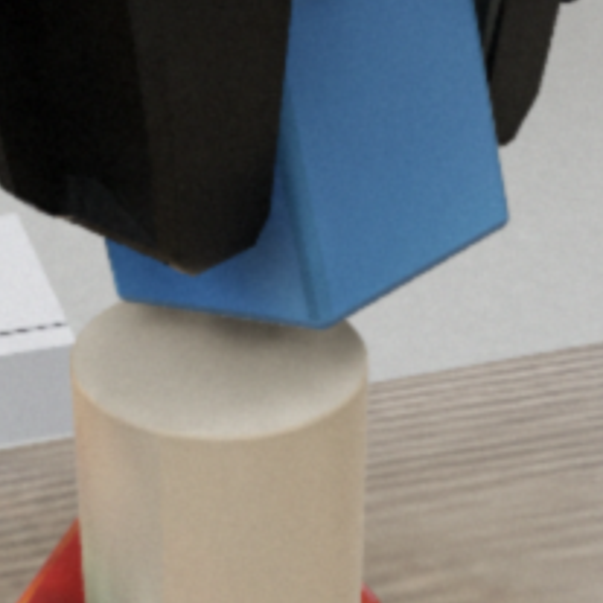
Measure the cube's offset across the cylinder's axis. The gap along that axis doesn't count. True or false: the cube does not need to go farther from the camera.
True
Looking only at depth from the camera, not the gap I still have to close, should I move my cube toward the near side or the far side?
Toward the near side.
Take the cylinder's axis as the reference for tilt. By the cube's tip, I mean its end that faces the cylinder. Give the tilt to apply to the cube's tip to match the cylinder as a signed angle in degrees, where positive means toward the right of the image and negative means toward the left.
-11°
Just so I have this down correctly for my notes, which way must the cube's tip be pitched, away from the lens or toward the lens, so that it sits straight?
Away
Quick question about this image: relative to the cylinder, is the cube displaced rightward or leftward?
It's displaced rightward.
